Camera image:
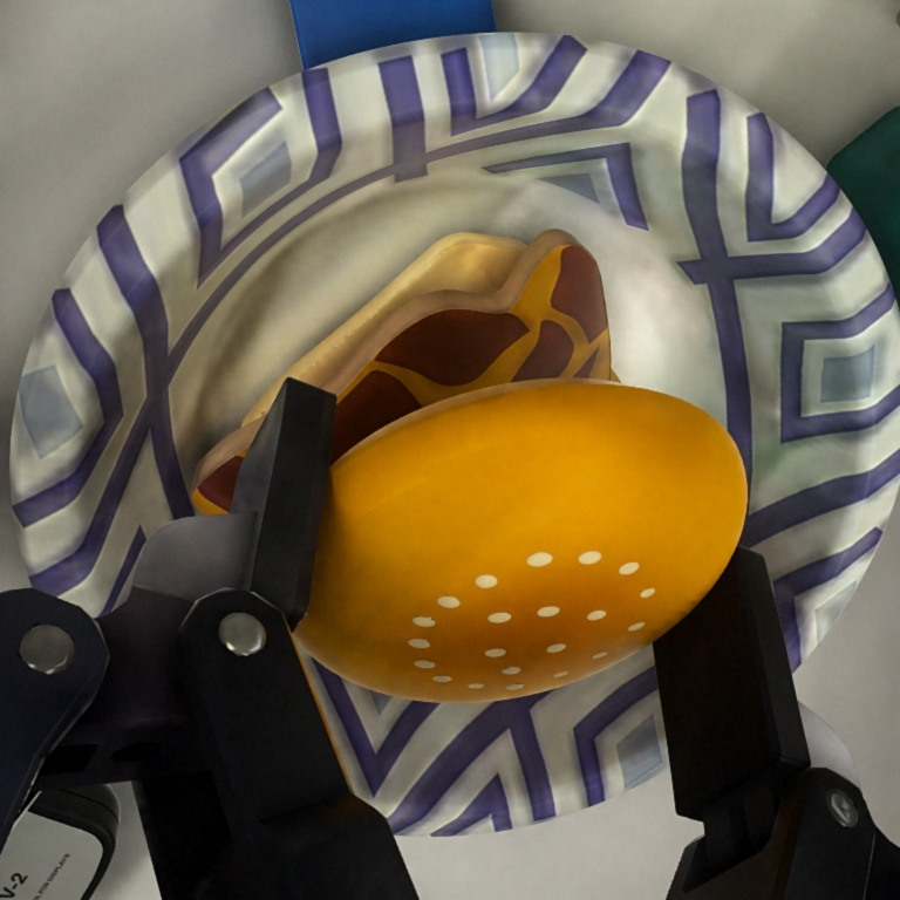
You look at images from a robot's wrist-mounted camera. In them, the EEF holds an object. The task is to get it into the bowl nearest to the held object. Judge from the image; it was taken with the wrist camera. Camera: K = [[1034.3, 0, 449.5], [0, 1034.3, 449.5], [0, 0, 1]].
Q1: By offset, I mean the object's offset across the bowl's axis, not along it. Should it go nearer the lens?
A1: No

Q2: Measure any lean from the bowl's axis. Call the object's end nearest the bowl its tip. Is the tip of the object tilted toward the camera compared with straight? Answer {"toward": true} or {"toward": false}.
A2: {"toward": true}

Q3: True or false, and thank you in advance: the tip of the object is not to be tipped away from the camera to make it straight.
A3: False
